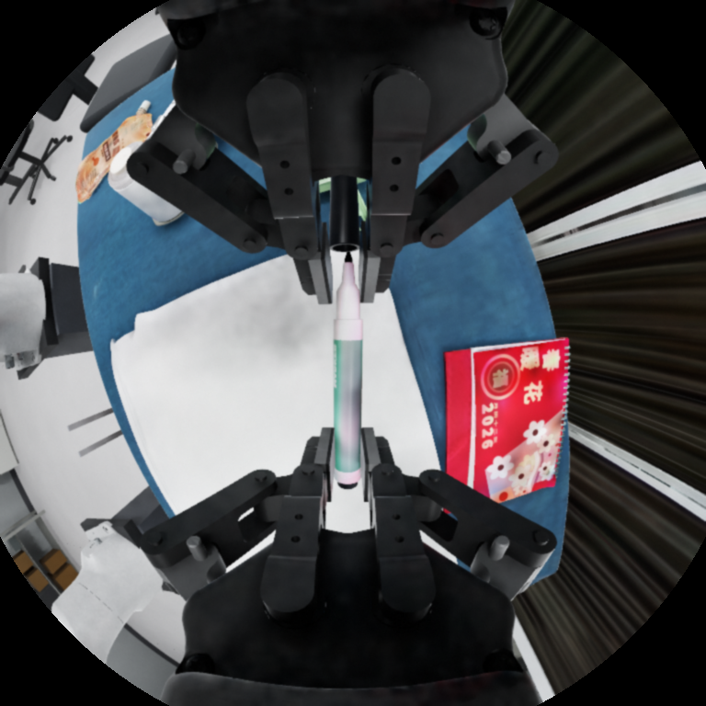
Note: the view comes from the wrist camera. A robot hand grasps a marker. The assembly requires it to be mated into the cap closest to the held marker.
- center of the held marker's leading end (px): (348, 251)
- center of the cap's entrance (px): (344, 248)
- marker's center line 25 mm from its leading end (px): (348, 300)
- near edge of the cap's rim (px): (344, 244)
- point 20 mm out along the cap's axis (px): (345, 286)
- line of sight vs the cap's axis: 73°
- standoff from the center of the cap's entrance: 2.0 mm
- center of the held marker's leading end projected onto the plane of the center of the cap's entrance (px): (348, 248)
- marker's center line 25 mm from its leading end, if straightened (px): (349, 300)
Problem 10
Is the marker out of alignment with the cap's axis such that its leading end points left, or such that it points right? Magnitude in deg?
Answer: 2° right
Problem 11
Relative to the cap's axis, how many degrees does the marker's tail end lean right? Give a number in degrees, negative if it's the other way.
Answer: -2
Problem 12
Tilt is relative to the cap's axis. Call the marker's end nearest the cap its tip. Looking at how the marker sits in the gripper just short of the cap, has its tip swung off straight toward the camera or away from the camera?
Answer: Its tip has swung 3° toward the camera.
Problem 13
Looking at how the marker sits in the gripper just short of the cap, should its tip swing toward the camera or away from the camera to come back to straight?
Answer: Its tip should swing 3° away from the camera.
